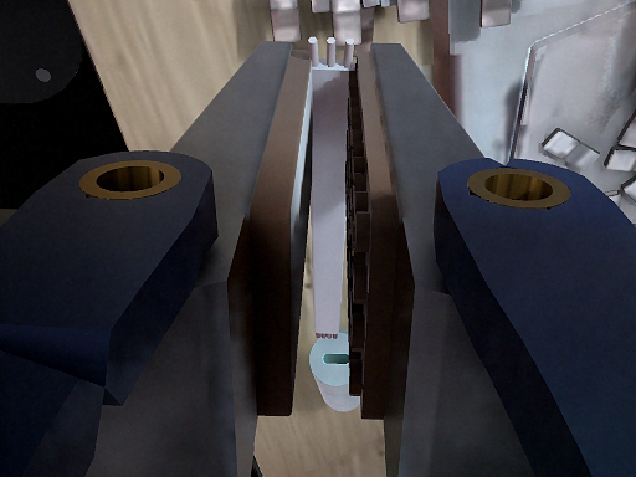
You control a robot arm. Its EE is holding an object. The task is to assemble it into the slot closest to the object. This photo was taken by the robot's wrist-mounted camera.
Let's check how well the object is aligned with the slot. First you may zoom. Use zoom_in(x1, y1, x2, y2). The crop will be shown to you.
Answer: zoom_in(270, 270, 400, 400)
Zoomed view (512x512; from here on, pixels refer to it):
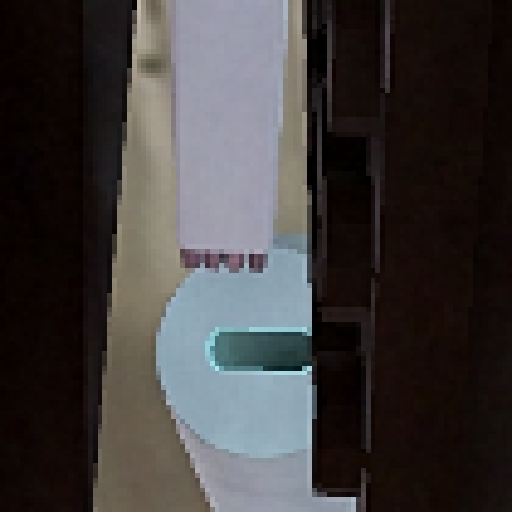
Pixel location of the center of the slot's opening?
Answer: [262, 349]
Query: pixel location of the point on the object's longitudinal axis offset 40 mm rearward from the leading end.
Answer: [227, 16]
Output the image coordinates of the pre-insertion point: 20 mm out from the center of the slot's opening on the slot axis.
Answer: [248, 288]
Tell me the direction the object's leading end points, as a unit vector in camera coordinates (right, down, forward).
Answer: [0.01, 0.47, 0.88]
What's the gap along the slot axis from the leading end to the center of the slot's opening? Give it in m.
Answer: Hard to tell from nearly end-on: roughly 0.009 to 0.031 m. A side view would help.
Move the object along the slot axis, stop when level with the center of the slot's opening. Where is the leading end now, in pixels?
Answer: [238, 320]
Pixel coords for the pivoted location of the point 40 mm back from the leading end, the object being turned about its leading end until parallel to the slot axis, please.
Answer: [179, 90]
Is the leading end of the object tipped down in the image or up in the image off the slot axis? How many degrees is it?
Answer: down, 6°
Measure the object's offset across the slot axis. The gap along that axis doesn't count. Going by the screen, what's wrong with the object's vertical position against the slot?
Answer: It's high
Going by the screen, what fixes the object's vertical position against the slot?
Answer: Bring it lower
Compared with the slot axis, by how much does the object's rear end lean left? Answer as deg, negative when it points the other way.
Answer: -4
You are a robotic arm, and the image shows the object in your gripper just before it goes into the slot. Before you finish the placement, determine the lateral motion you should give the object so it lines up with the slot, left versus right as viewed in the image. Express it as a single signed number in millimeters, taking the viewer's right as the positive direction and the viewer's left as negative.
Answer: +2 mm
